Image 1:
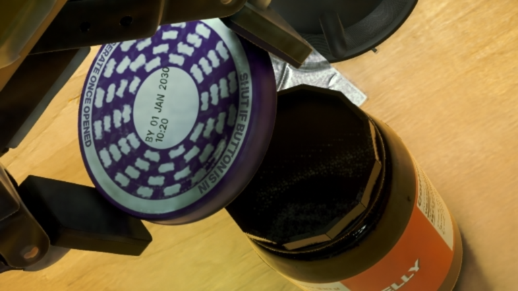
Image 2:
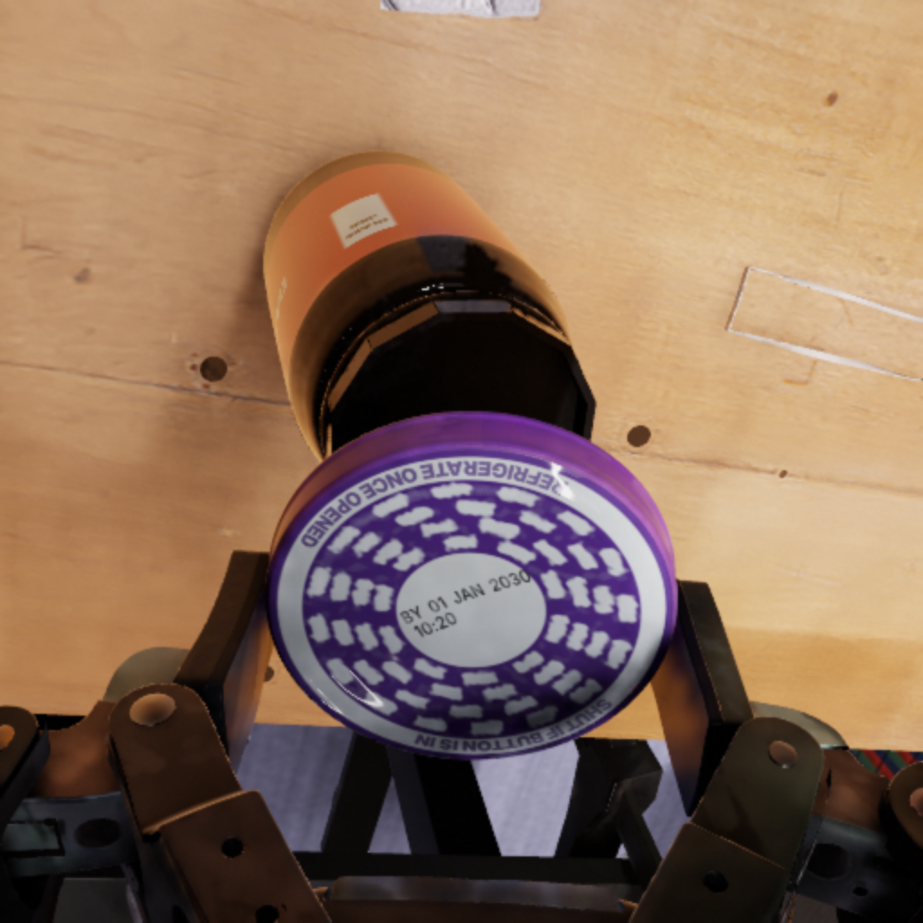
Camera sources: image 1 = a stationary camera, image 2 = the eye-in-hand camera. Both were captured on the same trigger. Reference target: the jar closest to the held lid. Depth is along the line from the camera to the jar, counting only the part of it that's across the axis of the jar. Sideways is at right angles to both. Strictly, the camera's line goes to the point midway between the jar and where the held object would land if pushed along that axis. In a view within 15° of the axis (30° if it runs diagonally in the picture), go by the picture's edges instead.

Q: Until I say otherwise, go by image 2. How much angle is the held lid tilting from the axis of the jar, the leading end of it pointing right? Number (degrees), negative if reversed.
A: +14
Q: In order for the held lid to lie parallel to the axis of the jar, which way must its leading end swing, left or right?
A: Left
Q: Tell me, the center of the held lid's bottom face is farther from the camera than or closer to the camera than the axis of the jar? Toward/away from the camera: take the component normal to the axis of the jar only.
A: Closer
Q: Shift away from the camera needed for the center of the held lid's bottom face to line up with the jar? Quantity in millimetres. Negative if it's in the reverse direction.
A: +9
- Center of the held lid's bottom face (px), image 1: (179, 112)
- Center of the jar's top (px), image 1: (293, 161)
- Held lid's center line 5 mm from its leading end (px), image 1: (169, 109)
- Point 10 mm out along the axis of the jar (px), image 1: (282, 150)
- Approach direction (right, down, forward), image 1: [0.40, 0.37, 0.84]
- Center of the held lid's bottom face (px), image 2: (471, 584)
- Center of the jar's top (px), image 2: (466, 439)
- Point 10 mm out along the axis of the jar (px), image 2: (477, 461)
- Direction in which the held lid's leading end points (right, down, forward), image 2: [0.02, -0.54, 0.84]
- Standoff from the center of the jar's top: 59 mm
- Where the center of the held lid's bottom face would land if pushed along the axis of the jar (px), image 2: (406, 425)
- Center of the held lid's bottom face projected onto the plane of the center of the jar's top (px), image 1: (258, 179)
